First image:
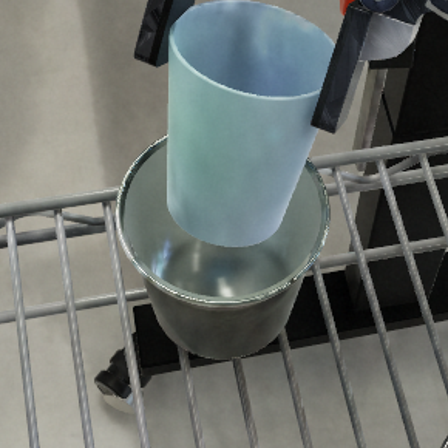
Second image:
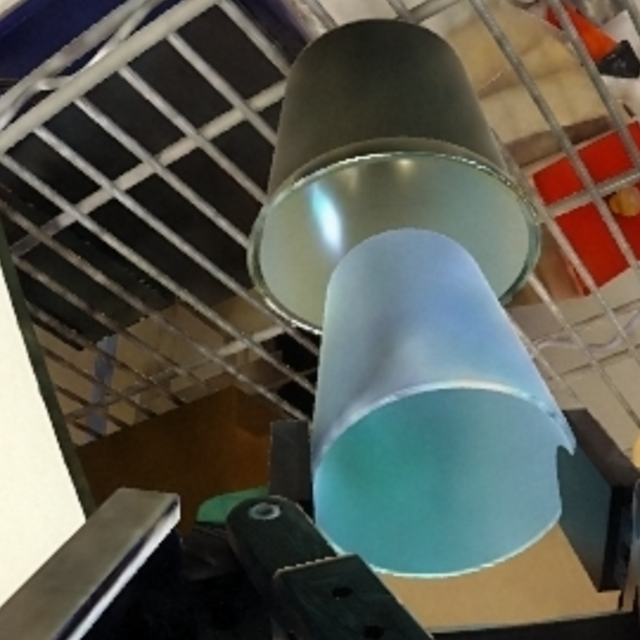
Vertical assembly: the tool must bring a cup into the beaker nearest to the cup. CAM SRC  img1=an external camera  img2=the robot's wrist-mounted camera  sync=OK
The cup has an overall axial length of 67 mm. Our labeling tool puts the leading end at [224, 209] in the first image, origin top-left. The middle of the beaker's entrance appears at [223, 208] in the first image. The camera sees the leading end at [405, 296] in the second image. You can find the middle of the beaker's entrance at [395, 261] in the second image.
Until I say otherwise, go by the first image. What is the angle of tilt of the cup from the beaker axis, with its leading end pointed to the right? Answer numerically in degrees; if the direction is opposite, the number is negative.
-8.5

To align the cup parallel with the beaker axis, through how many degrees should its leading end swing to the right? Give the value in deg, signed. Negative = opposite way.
8.5

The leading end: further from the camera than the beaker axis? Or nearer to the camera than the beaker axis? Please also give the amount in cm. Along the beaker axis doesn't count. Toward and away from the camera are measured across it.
0.5 cm nearer

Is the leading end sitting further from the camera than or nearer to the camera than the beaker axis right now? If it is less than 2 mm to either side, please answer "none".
nearer

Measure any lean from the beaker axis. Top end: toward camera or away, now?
away

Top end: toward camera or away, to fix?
toward
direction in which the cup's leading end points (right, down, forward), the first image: [-0.23, 0.74, 0.64]
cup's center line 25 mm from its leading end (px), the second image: [418, 355]
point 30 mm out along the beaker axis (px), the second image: [405, 361]
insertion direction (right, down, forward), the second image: [-0.02, -0.80, 0.60]
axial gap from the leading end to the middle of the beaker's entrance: 0.8 cm
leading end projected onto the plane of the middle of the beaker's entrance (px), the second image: [402, 272]
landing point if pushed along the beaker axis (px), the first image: [224, 220]

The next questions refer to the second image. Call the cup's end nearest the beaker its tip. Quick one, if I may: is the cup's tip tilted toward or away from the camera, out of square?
Away

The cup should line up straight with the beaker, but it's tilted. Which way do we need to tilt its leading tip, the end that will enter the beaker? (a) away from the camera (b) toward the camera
b
